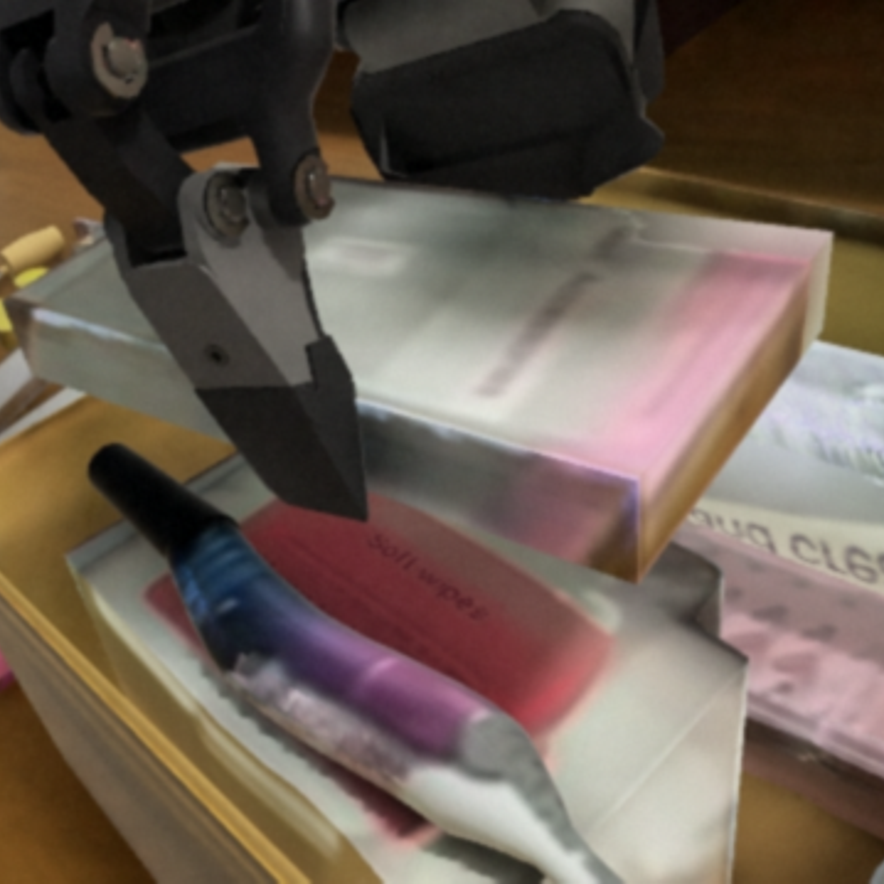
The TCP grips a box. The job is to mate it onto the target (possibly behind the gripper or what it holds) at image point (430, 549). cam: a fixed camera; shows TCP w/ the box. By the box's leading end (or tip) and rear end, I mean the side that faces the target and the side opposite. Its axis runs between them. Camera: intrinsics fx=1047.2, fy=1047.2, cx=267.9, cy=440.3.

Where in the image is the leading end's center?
(381, 355)
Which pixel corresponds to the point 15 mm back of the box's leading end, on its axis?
(369, 289)
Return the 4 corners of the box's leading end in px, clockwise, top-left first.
(32, 375), (238, 229), (822, 329), (646, 588)
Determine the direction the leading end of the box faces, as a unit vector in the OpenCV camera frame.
[0.21, 0.79, 0.58]
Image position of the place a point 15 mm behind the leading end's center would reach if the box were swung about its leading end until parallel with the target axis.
(369, 288)
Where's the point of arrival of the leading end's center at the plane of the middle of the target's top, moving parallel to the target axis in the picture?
(414, 546)
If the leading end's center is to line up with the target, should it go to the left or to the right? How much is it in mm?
Right, 3.5 mm
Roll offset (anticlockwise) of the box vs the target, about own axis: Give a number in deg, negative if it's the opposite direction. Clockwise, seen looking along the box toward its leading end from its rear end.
13.0
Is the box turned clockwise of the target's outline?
No.
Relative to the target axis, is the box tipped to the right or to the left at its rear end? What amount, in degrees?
Left, 0.3°
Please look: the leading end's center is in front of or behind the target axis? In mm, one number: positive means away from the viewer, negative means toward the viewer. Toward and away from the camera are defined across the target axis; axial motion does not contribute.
1.8
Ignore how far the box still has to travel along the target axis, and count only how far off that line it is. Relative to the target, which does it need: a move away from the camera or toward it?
toward
